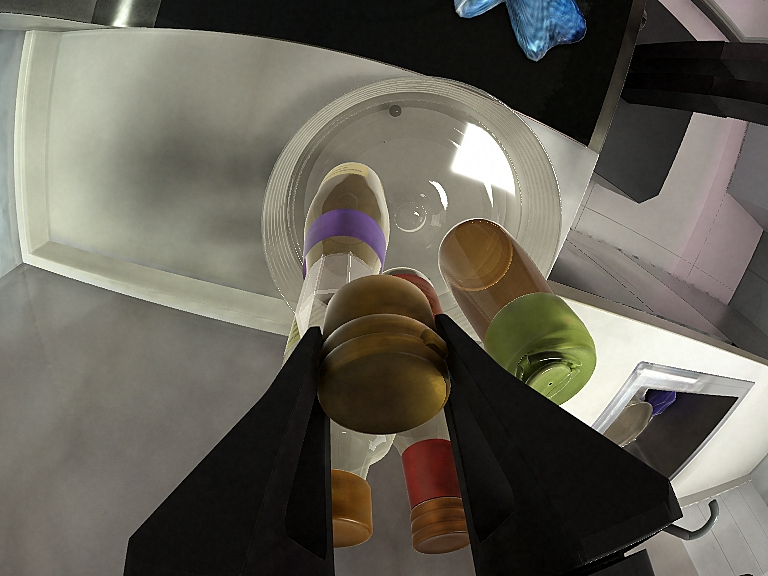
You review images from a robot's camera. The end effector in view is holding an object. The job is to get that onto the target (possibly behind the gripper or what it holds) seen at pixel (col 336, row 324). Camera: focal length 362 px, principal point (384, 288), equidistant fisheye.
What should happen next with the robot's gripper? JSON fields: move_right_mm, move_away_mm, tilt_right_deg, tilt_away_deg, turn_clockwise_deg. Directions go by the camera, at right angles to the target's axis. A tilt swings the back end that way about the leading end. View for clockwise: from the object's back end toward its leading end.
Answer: {"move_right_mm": -13.5, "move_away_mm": 4.5, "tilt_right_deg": 0, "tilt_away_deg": -4, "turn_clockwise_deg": 0}
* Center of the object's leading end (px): (378, 319)
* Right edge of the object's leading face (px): (430, 319)
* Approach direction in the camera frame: [-0.06, -0.47, 0.88]
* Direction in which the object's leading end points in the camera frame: [-0.06, -0.53, 0.85]
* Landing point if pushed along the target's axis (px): (377, 313)
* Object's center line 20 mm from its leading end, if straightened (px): (381, 359)
